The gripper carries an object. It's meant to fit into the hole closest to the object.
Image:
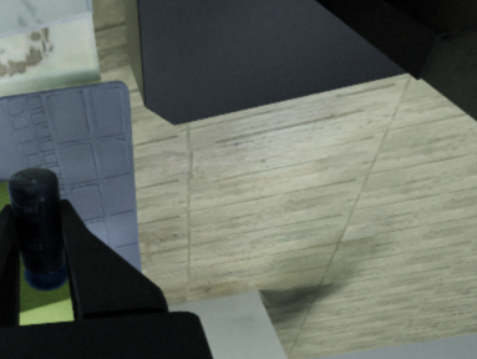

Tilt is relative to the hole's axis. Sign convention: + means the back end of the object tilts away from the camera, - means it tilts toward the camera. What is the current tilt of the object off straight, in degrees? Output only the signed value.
+11
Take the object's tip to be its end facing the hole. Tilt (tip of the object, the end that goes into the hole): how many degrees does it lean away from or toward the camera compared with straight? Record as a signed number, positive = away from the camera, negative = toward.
-11°
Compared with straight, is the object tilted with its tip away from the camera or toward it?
It's tilted with its tip toward the camera.
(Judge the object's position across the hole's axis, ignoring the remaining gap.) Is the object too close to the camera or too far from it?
Too close
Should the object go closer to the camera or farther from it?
Farther
